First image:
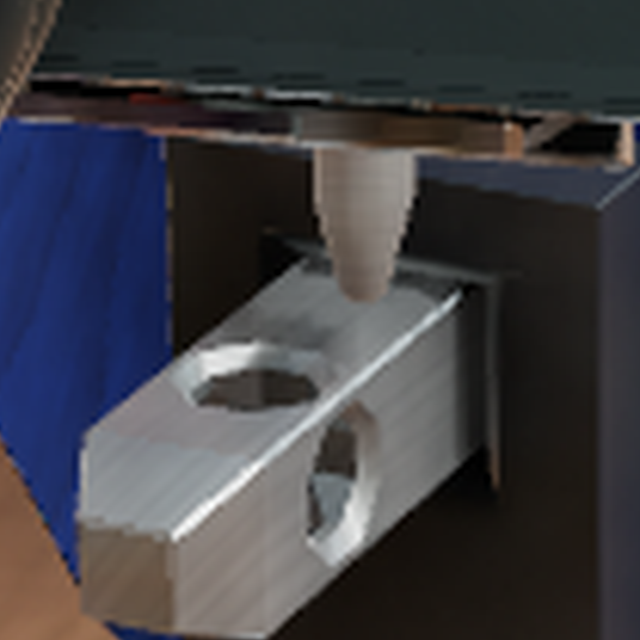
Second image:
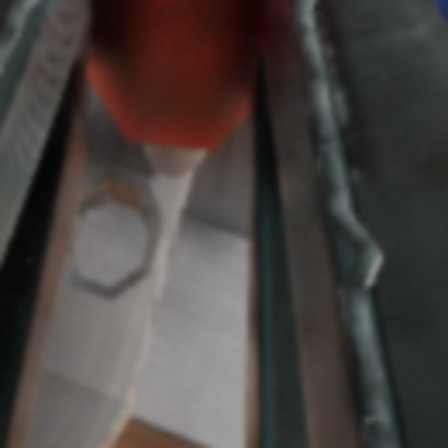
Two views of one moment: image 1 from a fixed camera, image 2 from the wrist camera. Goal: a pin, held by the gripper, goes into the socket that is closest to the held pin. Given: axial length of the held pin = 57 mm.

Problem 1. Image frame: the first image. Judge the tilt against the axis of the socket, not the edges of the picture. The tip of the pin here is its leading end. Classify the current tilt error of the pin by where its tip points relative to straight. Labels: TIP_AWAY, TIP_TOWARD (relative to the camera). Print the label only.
TIP_TOWARD
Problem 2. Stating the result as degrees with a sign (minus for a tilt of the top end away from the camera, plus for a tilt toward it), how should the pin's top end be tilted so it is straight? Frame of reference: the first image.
+5°
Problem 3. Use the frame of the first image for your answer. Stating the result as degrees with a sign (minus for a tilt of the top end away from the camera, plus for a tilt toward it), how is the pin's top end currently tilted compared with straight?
-5°
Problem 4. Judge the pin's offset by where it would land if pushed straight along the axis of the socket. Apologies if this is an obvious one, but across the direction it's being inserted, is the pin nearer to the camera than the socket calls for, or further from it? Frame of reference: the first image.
further
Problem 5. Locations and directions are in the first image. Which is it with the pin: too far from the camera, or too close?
Too far from the camera, 2.9 mm.
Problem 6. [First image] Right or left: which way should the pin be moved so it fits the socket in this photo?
left
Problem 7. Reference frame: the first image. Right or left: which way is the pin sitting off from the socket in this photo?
right
